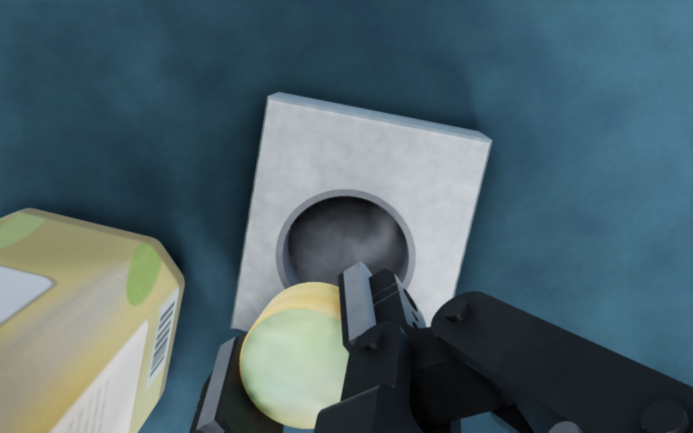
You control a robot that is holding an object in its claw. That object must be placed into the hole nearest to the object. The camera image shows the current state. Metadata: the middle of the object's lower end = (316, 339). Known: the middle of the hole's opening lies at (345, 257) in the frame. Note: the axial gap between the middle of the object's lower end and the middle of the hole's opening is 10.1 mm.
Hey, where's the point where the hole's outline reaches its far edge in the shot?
(335, 316)
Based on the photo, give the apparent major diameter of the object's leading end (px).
119
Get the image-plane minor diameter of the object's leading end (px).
111
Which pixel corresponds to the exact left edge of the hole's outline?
(282, 247)
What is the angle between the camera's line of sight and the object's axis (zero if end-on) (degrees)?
22.4
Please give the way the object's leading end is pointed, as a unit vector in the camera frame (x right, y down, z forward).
[0.10, -0.18, 0.98]
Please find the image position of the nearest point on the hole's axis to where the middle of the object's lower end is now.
(343, 269)
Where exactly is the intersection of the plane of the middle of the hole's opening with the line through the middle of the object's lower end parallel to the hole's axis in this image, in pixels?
(319, 324)
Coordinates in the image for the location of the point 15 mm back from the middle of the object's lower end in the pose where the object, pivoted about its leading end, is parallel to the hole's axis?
(311, 364)
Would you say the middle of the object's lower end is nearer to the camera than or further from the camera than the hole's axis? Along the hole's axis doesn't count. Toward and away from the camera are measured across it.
Further
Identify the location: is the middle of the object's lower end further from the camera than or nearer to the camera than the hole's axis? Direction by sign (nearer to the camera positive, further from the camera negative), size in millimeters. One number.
-21
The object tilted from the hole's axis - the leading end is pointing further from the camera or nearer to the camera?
Further
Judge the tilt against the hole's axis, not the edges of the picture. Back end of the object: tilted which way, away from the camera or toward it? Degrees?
Toward the camera, 2.8°
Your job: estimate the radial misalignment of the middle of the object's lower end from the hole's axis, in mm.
21
